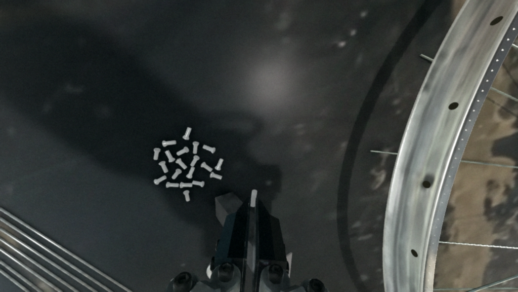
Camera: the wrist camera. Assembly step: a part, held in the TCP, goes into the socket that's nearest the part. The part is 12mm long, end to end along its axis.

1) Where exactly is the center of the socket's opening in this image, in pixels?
(255, 231)

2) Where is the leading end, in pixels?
(252, 205)

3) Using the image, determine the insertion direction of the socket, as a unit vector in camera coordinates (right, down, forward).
[-0.03, 0.96, 0.27]

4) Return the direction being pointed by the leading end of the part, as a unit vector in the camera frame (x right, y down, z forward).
[-0.13, 0.94, 0.32]

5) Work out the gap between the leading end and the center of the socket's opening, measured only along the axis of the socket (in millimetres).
25.6 mm

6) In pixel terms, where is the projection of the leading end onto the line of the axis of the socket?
(255, 203)

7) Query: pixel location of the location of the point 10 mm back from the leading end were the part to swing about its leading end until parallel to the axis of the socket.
(252, 193)

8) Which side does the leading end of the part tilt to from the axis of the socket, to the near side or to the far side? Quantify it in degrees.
Far side, 3°

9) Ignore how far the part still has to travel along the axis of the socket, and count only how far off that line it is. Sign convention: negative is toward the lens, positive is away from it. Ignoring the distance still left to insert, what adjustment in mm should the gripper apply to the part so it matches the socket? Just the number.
1.9

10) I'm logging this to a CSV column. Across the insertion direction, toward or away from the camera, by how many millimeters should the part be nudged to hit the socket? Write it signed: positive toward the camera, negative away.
-1.9

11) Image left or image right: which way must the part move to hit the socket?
Image right

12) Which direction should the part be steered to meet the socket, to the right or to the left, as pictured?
It should be steered to the right.
